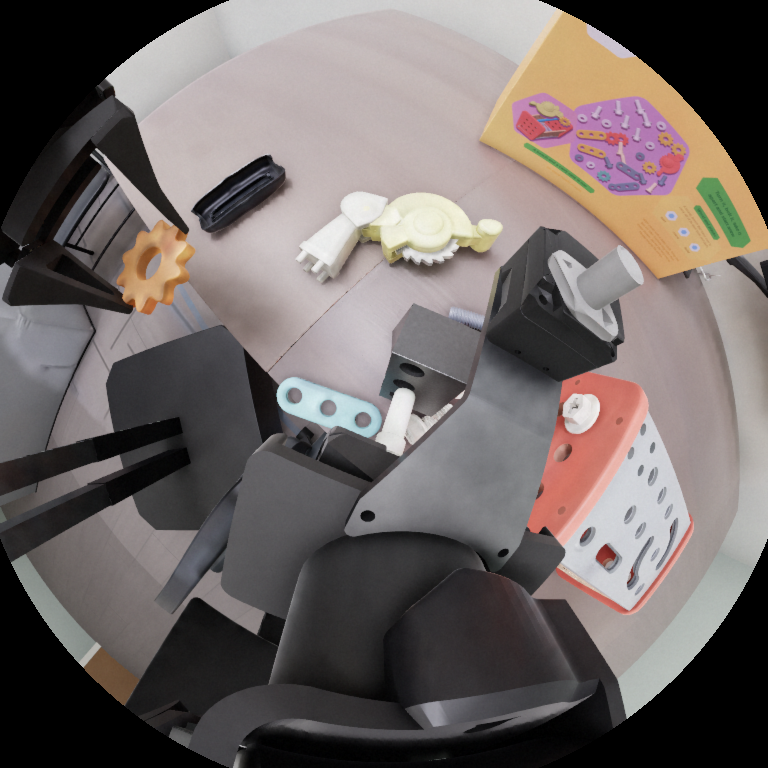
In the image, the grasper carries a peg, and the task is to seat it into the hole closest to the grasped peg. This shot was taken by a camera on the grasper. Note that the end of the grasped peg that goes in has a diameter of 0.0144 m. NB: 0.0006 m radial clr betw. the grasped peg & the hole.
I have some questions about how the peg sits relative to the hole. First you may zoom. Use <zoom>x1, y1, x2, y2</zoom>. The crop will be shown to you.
<zoom>350, 350, 470, 470</zoom>
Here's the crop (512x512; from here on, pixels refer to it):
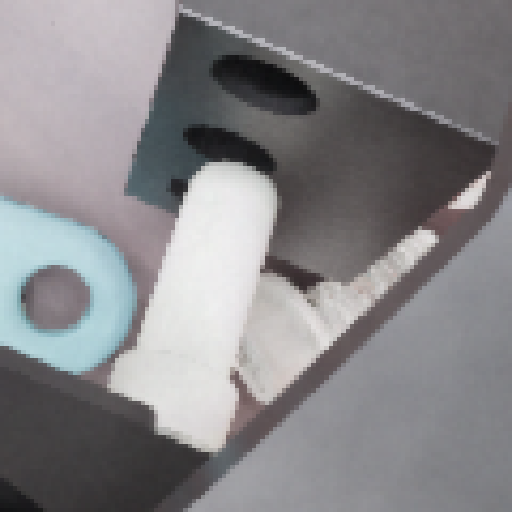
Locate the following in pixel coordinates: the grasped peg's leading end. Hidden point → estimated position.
[238, 181]
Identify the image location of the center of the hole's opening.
[230, 150]
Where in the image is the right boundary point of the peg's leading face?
[279, 195]
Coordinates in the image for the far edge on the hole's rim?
[224, 166]
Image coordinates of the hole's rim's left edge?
[183, 132]
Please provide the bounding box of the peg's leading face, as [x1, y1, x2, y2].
[197, 155, 279, 205]
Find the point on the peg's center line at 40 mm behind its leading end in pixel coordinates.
[168, 405]
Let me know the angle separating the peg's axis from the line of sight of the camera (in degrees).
58°
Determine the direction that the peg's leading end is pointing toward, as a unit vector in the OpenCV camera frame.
[0.29, -0.79, 0.53]
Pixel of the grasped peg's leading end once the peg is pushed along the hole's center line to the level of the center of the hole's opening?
[245, 164]
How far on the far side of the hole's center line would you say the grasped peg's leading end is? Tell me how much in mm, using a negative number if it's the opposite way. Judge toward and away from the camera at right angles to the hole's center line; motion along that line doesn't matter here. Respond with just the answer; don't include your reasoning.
+3
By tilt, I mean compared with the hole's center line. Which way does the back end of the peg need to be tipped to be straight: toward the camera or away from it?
The back end needs to be tipped away from the camera.
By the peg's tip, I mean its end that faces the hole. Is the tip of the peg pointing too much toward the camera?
No
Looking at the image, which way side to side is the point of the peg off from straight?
Left
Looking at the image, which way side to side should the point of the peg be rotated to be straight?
Right
